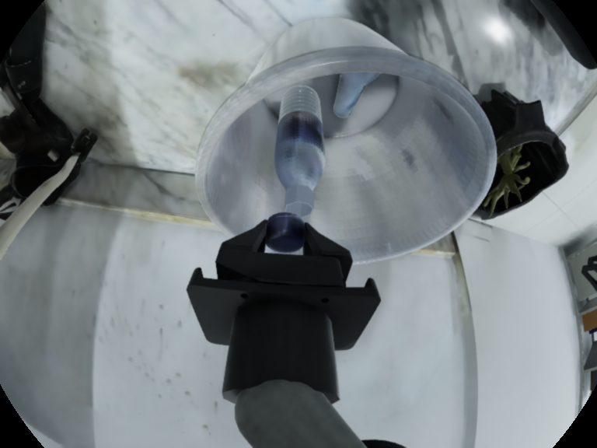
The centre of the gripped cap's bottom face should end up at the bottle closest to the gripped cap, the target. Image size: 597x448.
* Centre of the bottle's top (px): (299, 209)
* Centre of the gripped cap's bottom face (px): (285, 222)
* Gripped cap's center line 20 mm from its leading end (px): (284, 241)
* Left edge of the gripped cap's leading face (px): (267, 221)
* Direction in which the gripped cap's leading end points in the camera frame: [0.02, -0.81, 0.58]
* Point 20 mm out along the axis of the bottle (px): (298, 227)
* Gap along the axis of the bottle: 19 mm
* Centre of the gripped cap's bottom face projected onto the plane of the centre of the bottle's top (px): (286, 204)
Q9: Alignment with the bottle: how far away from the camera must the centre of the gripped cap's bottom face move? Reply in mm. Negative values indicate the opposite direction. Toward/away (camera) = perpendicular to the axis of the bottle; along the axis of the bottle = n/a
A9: +8
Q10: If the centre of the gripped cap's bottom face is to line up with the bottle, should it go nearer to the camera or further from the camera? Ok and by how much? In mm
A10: Further, 8 mm
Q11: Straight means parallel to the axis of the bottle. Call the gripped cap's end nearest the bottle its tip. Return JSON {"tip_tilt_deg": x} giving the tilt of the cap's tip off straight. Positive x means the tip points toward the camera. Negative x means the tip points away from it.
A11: {"tip_tilt_deg": -6}
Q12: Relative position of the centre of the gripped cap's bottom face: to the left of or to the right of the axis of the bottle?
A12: Left
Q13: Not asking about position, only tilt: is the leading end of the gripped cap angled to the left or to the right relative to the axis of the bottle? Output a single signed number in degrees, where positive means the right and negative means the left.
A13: 0
